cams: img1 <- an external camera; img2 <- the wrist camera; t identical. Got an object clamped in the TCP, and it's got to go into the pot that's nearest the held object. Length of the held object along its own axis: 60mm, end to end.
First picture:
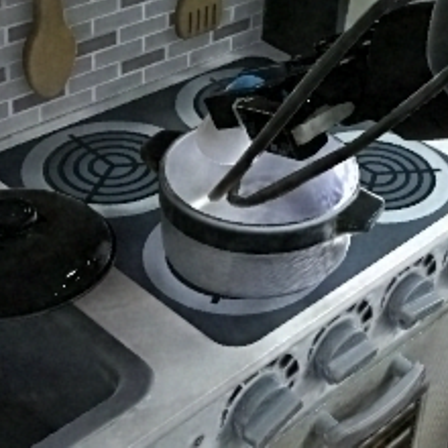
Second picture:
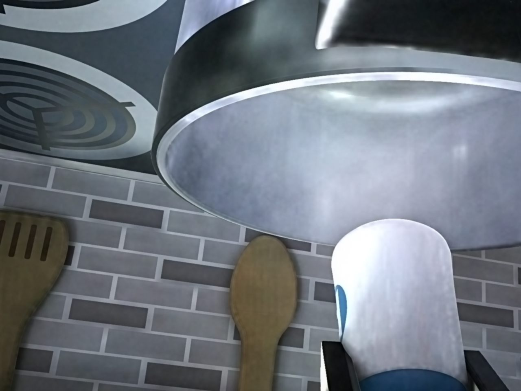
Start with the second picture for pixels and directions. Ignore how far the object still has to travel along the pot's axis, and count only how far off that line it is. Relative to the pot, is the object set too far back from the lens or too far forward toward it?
Too far back from the lens, 28.5 mm.
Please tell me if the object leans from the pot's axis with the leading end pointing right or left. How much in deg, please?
left, 7 degrees
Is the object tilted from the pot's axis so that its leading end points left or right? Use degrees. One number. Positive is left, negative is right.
7
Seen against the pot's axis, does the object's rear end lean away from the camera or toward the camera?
toward
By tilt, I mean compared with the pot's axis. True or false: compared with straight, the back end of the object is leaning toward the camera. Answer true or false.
true
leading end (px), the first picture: (219, 144)
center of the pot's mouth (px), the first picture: (262, 166)
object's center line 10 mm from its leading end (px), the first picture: (226, 135)
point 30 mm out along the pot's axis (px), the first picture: (265, 126)
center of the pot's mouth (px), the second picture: (389, 194)
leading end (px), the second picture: (389, 253)
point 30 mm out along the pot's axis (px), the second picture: (385, 310)
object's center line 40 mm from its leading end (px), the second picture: (404, 376)
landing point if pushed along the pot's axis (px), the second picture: (390, 225)
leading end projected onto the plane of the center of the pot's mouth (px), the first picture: (219, 155)
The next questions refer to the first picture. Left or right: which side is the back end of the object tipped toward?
Right
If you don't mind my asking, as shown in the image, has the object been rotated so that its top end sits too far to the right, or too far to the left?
Its top end sits 20° too far to the right.
